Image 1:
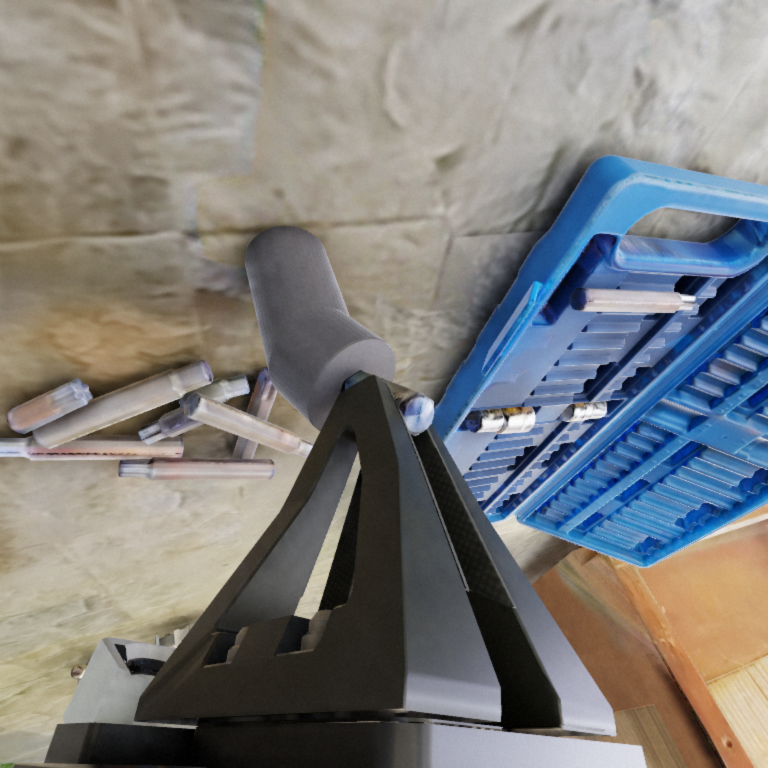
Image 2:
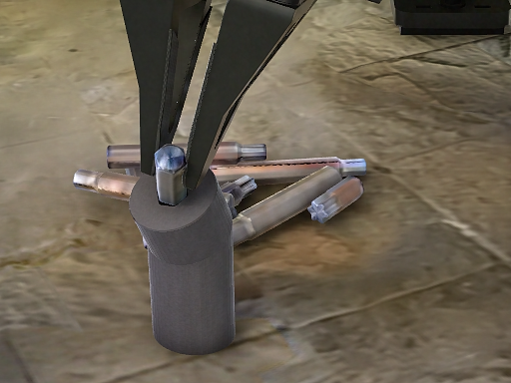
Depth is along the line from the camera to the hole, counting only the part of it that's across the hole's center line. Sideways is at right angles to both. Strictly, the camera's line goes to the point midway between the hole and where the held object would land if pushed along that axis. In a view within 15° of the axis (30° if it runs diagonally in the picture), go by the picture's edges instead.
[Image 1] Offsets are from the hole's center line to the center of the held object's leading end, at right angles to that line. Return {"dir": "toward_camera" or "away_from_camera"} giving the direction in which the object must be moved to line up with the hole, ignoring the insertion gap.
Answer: {"dir": "away_from_camera"}
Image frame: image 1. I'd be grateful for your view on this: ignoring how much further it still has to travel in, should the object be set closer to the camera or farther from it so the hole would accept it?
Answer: farther
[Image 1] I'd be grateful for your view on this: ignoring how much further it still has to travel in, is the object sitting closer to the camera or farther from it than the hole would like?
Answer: closer
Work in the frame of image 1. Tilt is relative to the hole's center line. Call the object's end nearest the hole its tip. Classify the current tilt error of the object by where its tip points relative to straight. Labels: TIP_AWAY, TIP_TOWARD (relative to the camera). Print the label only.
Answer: TIP_AWAY
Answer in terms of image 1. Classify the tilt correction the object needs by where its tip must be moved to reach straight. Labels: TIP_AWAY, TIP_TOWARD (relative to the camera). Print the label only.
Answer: TIP_TOWARD
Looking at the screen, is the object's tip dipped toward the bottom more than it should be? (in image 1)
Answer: Yes
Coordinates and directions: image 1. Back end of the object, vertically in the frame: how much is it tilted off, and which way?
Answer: 8.1°, up
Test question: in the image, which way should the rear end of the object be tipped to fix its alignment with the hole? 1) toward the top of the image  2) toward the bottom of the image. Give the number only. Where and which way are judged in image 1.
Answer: 2
